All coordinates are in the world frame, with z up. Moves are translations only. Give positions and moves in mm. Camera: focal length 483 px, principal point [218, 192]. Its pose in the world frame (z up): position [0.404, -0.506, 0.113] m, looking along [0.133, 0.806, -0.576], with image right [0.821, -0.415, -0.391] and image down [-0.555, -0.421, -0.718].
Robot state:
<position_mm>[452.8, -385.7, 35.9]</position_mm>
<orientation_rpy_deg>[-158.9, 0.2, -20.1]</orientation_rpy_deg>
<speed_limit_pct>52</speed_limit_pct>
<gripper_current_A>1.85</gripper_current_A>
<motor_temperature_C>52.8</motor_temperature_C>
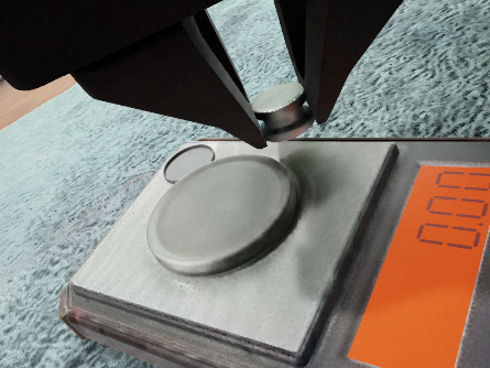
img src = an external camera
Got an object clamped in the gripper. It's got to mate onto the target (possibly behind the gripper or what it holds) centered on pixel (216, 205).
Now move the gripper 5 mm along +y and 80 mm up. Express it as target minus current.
[0.0, 5.0, 80.0]
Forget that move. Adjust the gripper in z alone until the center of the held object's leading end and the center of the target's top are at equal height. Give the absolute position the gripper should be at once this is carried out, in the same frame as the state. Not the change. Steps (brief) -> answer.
Now at [452.8, -385.7, 35.9]
Move by [0.0, 0.0, -3.6]
x: 452.8 + 0.0 = 452.8
y: -385.7 + 0.0 = -385.7
z: 35.9 - 3.6 = 32.3
=> [452.8, -385.7, 32.3]
